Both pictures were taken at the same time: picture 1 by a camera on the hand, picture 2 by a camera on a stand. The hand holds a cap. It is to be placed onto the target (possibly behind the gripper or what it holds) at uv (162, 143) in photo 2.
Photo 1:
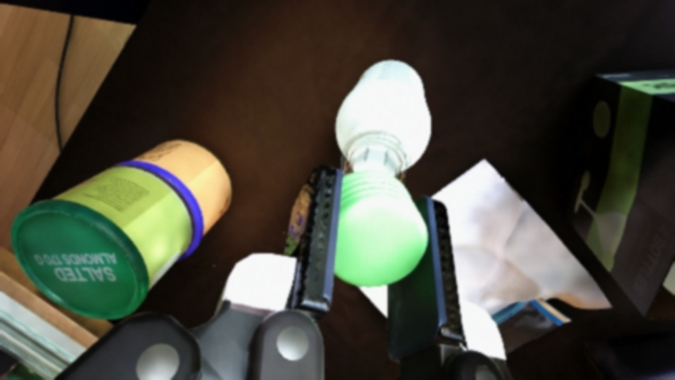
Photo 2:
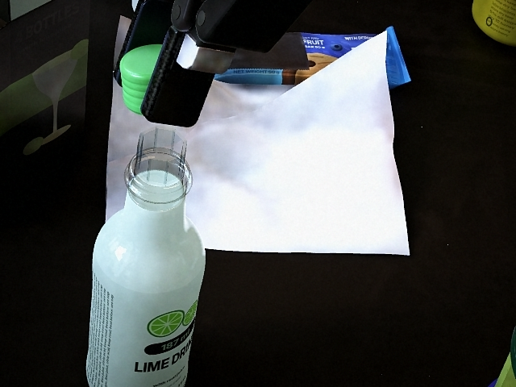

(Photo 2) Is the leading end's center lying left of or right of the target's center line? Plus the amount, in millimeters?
3.9 mm left
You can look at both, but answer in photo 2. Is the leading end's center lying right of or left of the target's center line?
left
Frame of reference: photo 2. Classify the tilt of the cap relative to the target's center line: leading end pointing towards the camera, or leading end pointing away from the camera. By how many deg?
11 degrees towards
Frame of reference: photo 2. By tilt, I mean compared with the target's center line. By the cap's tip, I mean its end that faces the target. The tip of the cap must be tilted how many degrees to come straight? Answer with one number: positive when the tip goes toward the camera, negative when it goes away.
-11°
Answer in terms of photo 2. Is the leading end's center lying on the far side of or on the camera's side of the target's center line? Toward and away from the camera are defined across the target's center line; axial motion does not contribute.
camera's side
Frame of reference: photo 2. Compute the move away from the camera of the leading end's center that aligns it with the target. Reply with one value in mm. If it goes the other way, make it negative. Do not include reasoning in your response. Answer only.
3.5
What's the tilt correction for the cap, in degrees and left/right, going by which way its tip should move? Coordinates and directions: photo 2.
10° left
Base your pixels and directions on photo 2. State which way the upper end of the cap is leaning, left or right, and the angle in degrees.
Left, 10 degrees
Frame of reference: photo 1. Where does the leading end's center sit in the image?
[364, 210]
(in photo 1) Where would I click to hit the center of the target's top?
[370, 186]
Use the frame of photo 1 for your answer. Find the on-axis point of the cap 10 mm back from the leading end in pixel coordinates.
[370, 230]
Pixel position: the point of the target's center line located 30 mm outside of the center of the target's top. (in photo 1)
[361, 232]
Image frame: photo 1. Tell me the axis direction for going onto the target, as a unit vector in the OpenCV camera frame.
[0.17, -0.43, 0.88]
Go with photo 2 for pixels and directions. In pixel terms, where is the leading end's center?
[157, 99]
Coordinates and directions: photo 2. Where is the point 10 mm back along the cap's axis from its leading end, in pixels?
[154, 76]
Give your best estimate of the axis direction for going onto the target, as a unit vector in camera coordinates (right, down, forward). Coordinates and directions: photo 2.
[-0.13, 0.68, 0.72]
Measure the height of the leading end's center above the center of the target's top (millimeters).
26.7
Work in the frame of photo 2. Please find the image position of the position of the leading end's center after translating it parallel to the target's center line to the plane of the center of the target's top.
[152, 148]
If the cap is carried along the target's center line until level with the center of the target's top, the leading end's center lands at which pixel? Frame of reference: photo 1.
[372, 172]
